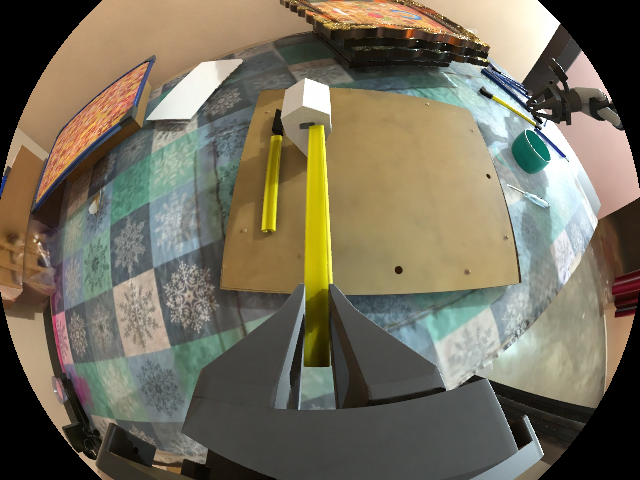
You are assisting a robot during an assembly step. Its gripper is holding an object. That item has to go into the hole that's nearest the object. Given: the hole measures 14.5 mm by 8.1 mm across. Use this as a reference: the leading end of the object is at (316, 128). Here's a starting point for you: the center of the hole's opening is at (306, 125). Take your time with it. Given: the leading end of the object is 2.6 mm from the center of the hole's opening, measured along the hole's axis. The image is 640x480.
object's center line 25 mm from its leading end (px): (316, 145)
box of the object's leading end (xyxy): [308, 124, 324, 131]
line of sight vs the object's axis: 35 deg
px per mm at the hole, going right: 1.1
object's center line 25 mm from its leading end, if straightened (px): (316, 149)
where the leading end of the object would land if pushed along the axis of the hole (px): (316, 126)
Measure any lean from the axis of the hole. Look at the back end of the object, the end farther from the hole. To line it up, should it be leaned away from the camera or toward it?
Away
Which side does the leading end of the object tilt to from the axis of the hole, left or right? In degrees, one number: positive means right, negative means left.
0
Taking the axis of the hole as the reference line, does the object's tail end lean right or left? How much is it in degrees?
0 deg
